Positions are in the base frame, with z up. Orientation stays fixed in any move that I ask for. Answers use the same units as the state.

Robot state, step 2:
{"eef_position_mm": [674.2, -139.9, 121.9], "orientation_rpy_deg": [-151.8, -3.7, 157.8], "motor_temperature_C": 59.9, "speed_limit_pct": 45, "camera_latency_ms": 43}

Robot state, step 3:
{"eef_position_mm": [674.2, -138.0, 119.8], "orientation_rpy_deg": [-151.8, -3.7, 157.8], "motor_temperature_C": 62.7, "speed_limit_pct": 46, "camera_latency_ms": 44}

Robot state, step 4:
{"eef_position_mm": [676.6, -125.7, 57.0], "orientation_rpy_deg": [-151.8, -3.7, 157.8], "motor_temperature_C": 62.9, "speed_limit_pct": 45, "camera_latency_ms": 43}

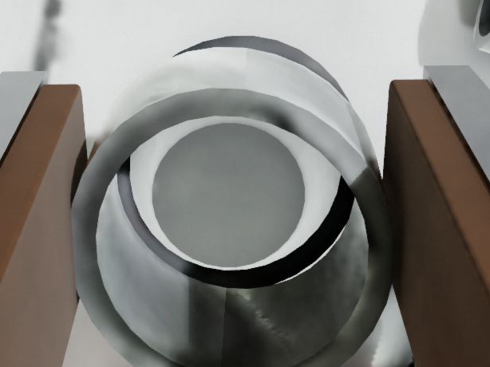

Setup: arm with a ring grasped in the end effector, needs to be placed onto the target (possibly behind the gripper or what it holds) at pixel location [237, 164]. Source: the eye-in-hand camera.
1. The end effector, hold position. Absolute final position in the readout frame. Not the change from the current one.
[676.6, -125.7, 57.0]

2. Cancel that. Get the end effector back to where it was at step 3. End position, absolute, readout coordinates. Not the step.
[674.2, -138.0, 119.8]

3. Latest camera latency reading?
43 ms
